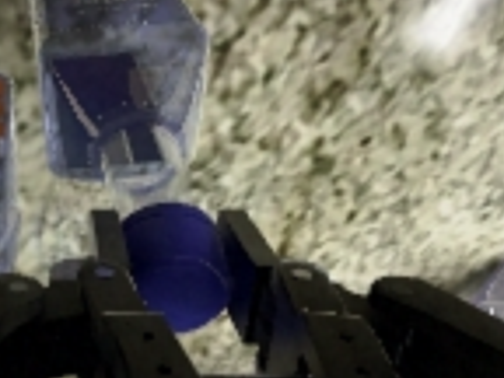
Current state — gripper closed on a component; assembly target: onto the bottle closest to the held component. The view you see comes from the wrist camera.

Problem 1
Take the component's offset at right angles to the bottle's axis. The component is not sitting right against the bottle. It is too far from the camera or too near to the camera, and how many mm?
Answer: Too far from the camera, by 6.7 mm.

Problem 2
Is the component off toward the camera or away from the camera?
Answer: away from the camera

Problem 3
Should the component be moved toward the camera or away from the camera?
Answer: toward the camera

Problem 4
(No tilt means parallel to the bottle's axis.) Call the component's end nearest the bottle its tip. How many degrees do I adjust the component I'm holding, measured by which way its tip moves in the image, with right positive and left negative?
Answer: -5°
